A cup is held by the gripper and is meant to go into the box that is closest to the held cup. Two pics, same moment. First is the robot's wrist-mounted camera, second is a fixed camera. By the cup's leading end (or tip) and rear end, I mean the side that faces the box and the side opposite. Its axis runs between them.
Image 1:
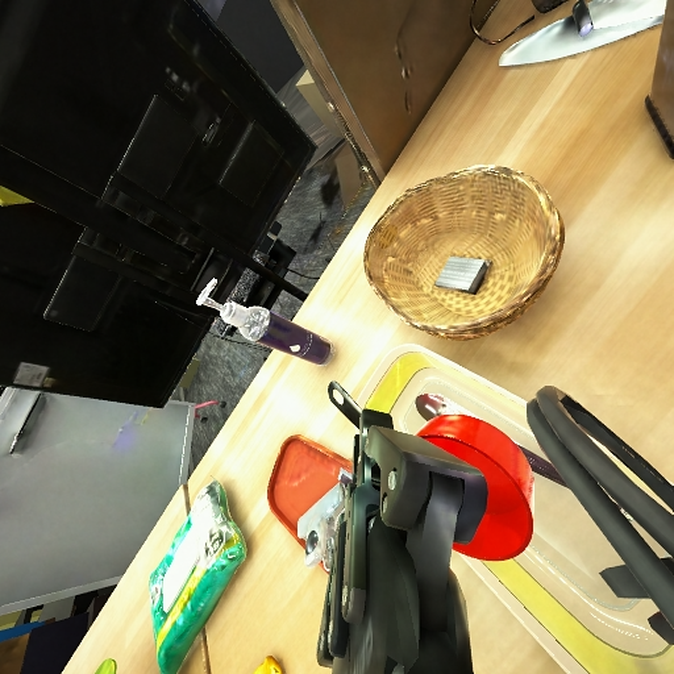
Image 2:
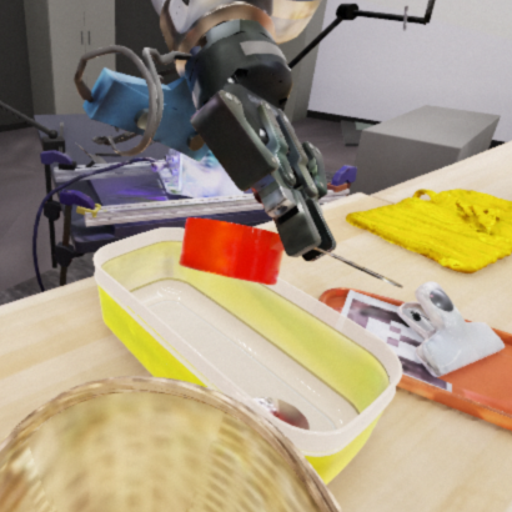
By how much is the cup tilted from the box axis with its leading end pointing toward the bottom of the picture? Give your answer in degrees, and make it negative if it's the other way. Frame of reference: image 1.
-30

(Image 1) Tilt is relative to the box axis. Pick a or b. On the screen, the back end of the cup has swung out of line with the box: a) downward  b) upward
a

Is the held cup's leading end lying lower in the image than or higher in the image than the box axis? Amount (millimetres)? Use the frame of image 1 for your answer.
Higher, 0.2 mm
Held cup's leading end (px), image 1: (468, 463)
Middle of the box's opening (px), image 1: (476, 463)
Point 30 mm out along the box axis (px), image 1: (464, 463)
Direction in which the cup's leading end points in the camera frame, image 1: [0.63, -0.18, 0.76]
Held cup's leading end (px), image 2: (226, 275)
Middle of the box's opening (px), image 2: (223, 298)
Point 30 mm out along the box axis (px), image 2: (227, 263)
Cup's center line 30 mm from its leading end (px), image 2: (234, 234)
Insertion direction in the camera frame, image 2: [-0.04, 0.90, 0.43]
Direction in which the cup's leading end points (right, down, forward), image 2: [-0.20, 0.98, -0.07]
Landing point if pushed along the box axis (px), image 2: (223, 298)
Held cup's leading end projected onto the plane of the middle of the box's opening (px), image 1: (476, 463)
